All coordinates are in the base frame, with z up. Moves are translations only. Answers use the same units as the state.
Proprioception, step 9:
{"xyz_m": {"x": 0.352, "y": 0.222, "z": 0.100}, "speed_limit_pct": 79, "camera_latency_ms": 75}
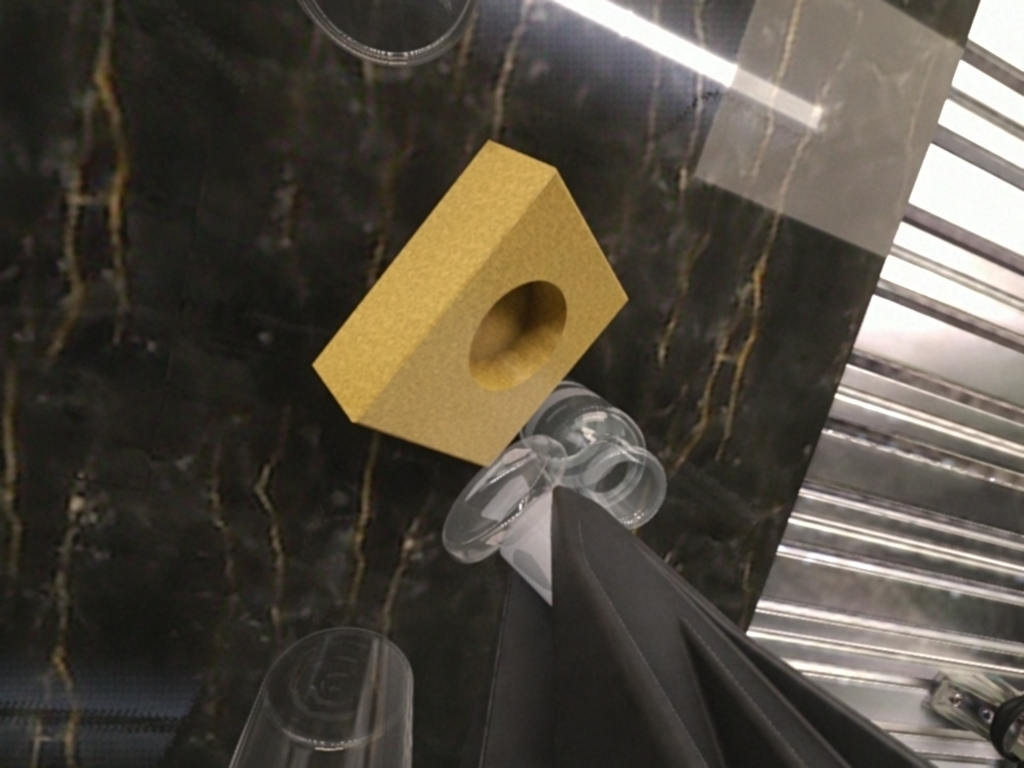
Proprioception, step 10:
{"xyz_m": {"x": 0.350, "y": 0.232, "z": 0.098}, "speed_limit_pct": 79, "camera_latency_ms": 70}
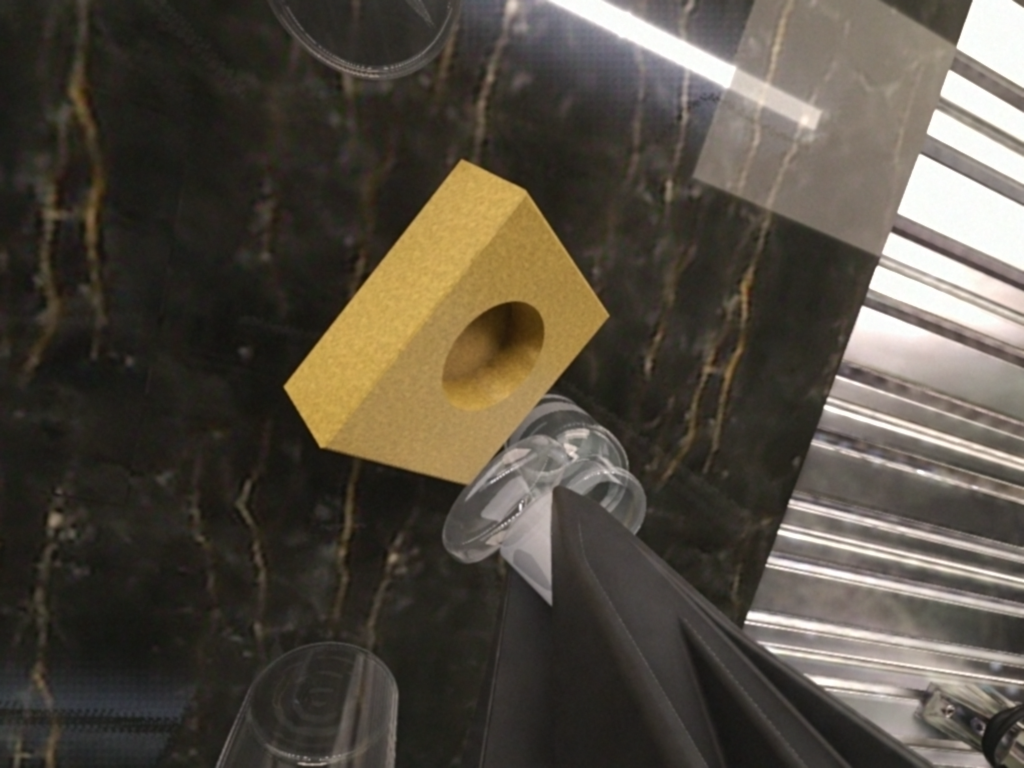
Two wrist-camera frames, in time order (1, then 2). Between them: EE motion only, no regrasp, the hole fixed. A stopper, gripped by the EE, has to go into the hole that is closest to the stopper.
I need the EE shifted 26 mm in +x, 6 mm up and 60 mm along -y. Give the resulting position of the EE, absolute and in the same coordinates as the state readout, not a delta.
{"x": 0.376, "y": 0.172, "z": 0.104}
